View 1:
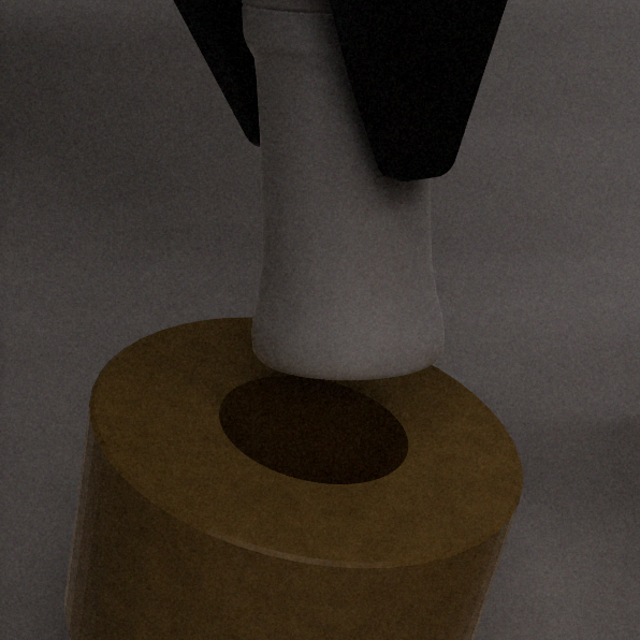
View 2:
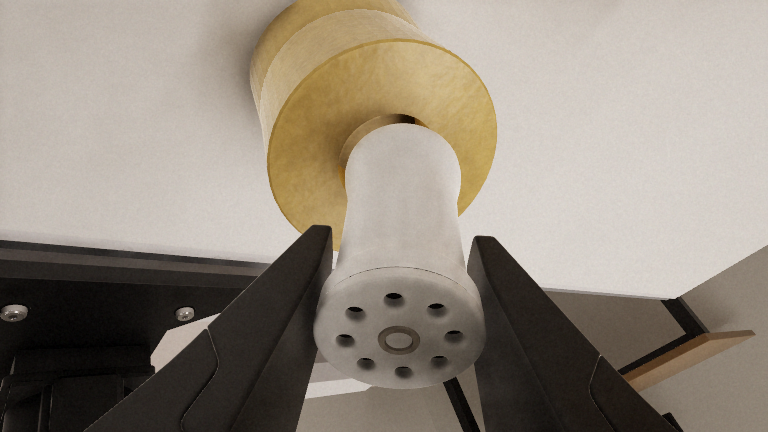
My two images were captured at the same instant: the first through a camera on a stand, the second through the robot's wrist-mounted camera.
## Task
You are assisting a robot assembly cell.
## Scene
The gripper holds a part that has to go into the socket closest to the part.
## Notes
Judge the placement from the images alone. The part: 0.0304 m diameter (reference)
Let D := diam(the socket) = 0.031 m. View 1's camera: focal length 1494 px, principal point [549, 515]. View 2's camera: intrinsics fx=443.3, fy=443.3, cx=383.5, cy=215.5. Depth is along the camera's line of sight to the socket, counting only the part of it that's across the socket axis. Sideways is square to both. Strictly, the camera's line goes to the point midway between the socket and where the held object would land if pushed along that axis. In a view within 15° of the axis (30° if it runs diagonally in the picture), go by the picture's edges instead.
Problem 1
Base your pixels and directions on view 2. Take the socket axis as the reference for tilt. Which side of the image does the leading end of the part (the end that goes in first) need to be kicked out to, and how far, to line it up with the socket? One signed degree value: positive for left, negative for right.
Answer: 16°
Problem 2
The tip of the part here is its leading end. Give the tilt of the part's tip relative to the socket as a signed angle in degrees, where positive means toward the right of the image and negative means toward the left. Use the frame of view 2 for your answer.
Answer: +16°
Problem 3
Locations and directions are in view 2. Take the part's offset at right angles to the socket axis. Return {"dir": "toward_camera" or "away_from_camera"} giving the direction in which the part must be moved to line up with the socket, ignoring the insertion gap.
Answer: {"dir": "away_from_camera"}
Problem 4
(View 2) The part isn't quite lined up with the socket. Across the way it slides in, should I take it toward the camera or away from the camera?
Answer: away
